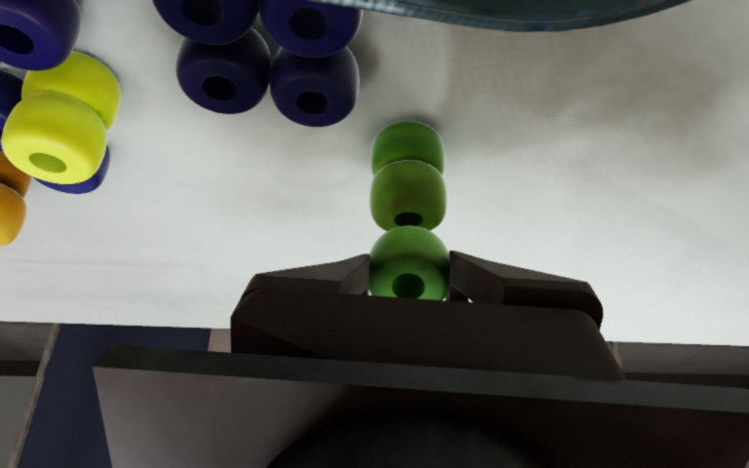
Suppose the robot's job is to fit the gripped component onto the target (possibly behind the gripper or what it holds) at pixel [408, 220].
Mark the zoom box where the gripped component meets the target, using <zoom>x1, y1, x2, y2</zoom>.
<zoom>350, 170, 520, 340</zoom>
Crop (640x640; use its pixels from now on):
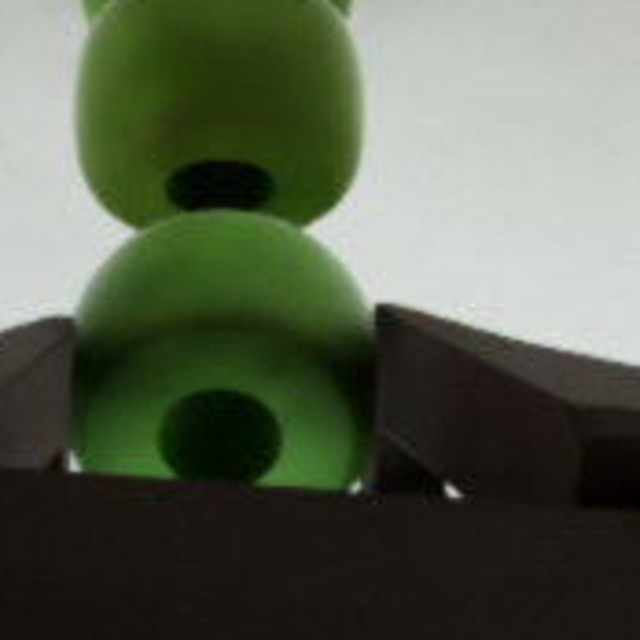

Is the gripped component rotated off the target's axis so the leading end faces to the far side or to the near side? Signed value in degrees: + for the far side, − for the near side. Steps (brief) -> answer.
If it were straight, the gripped component would be seen about 63° from end-on
It's seen about 34° from end-on
Its tail end leans 63 - 34 = 29° to the near side, so its leading end points to the far side
=> 29

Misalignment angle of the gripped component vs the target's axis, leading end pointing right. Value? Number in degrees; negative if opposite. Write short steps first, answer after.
Leading end at [223, 321]
10 mm back along its center line: [221, 383]
If it were straight, that would be at [224, 419]
The difference has a component of 2.9 px left
At about 11.19 px/mm, that's 2.9 / 11.19 = 0.3 mm
Its tail end leans asin(0.3 / 10) = 2° that way, so its leading end points right
=> 2
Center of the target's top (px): [219, 189]
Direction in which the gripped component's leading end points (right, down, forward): [0.07, -0.52, 0.85]
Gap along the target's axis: 14.4 mm
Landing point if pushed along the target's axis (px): [221, 188]
